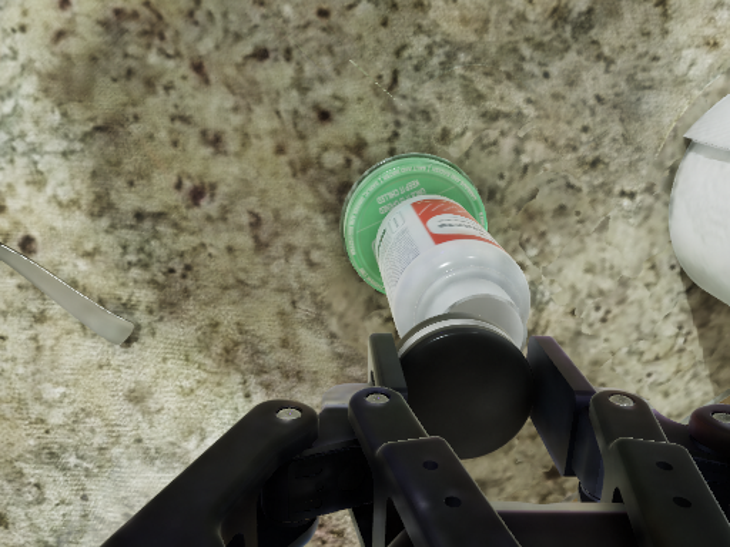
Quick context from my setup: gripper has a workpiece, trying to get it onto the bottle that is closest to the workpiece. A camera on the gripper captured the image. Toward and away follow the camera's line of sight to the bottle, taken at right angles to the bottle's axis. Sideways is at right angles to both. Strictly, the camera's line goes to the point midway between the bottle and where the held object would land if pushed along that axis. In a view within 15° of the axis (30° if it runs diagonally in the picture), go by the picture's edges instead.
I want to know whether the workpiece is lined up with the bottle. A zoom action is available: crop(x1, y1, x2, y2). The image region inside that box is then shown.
crop(240, 160, 570, 490)
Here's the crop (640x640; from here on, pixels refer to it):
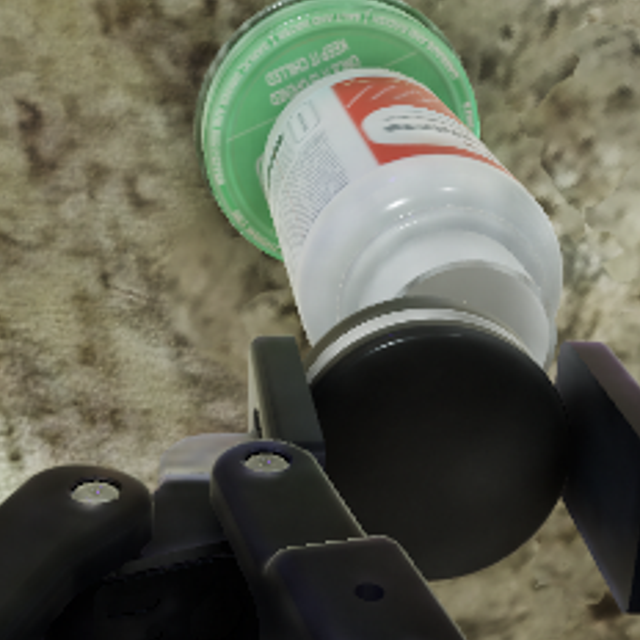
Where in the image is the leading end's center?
(415, 417)
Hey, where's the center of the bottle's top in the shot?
(464, 346)
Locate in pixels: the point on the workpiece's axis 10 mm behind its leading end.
(427, 448)
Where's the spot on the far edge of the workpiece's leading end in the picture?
(467, 520)
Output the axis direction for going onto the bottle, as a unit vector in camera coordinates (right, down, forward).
[-0.08, -0.35, 0.93]
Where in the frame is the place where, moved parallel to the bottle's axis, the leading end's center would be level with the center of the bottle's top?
(390, 358)
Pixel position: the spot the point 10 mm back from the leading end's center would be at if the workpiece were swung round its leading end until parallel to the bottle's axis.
(430, 452)
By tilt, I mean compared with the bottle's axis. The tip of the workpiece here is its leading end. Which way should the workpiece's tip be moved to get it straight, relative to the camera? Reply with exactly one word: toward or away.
toward
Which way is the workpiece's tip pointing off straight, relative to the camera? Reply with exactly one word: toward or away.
away
